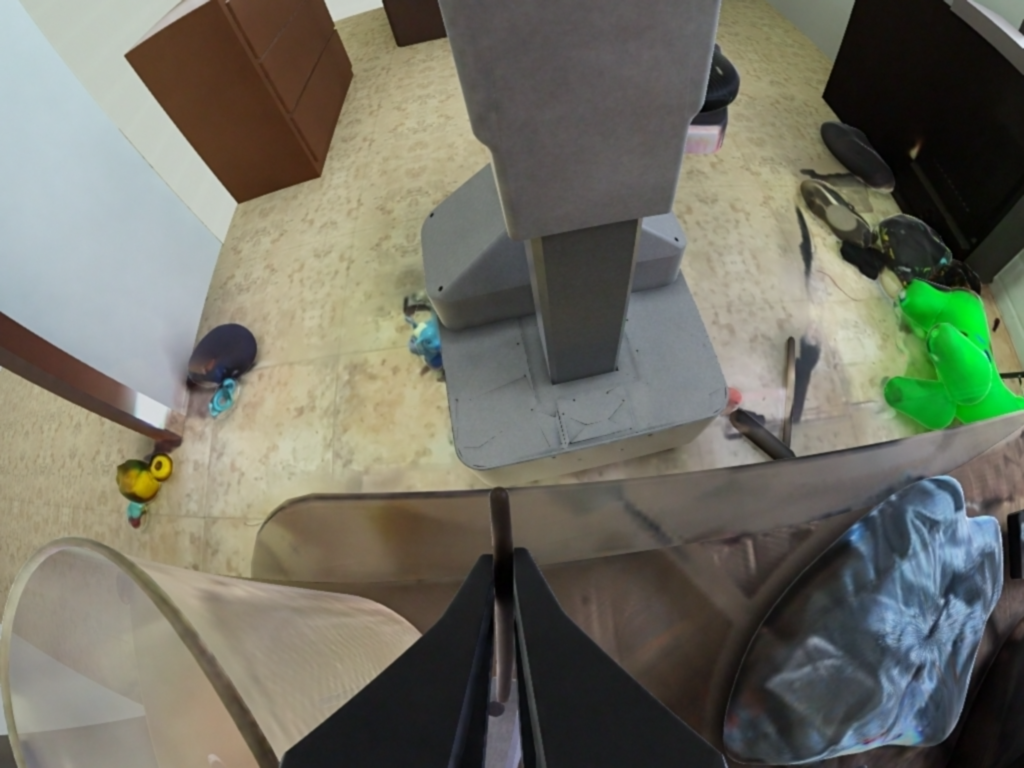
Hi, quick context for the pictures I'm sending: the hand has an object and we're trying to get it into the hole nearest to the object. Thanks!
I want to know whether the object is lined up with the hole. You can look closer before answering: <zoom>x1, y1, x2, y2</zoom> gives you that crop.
<zoom>430, 660, 530, 760</zoom>
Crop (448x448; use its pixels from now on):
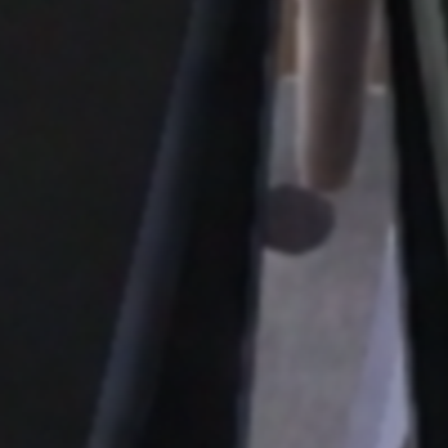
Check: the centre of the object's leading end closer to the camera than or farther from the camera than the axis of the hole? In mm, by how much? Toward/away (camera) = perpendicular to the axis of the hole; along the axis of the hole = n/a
3 mm farther
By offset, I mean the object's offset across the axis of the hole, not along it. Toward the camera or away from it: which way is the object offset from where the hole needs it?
Away
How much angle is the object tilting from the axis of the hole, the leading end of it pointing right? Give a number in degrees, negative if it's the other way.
-3
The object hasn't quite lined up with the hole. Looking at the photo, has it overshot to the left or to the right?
It has overshot to the right.
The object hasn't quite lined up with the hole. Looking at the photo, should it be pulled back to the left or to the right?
It should be pulled back to the left.
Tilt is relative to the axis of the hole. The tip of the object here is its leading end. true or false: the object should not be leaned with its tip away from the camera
true
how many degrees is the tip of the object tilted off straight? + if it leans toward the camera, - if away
-2°
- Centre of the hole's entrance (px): [291, 218]
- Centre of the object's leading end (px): [329, 178]
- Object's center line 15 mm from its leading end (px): [327, 99]
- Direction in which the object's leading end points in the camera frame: [0.00, 0.91, 0.42]
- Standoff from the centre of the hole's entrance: 1 mm
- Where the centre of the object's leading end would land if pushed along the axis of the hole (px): [330, 185]
